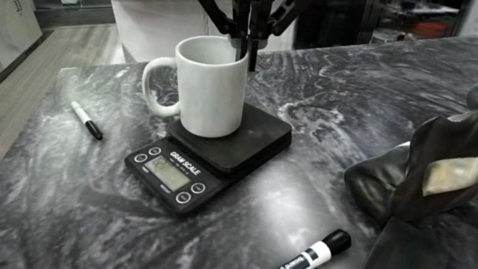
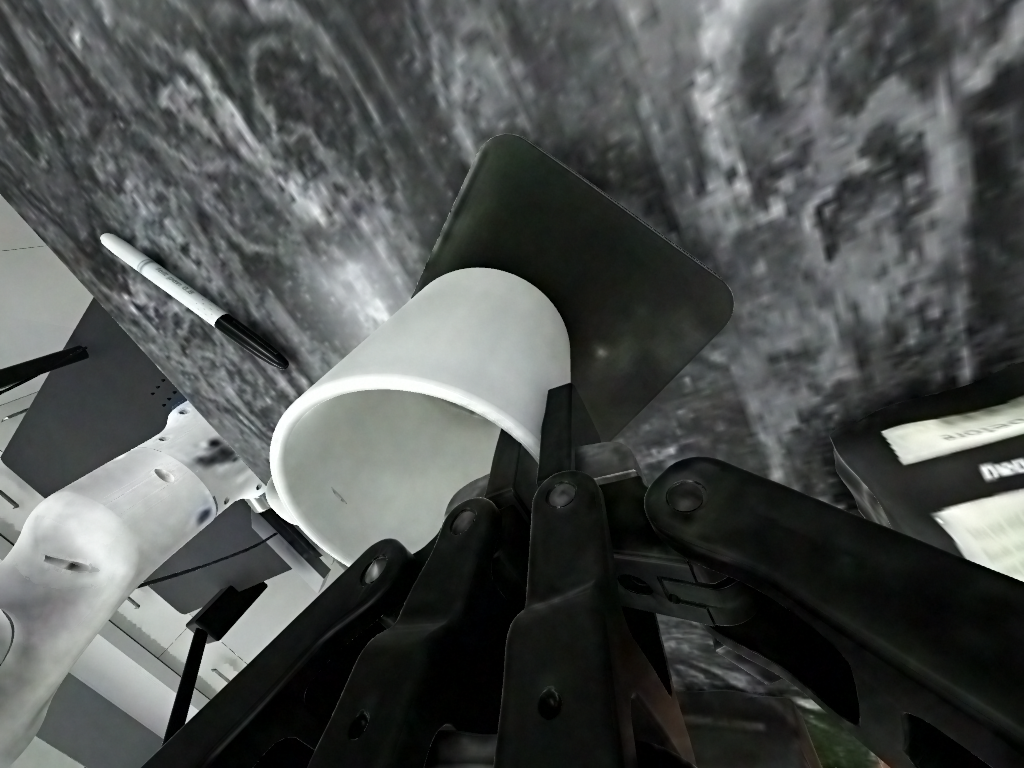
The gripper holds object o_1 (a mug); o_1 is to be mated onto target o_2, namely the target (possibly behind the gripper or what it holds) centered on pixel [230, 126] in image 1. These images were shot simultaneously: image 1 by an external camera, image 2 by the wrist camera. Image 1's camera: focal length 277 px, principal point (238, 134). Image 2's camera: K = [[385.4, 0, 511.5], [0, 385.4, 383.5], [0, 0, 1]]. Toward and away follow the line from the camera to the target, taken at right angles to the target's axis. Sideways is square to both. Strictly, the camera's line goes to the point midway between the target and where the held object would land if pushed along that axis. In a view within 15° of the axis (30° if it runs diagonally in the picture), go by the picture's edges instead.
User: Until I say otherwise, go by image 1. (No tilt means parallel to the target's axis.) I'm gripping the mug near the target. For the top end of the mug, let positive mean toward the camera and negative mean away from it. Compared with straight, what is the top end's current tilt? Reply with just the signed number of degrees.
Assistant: 5

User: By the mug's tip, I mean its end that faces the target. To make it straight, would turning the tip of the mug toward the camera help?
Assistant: Yes

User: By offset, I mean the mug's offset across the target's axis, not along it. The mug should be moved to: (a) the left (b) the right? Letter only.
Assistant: b

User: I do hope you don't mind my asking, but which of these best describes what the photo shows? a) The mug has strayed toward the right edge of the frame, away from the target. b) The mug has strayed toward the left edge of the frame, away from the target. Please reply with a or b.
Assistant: b

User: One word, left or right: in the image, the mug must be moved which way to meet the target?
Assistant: right

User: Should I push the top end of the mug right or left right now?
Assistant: Left

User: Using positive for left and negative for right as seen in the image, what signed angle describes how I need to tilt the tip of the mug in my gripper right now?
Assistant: -4°

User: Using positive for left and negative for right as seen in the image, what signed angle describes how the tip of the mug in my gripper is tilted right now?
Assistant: 4°
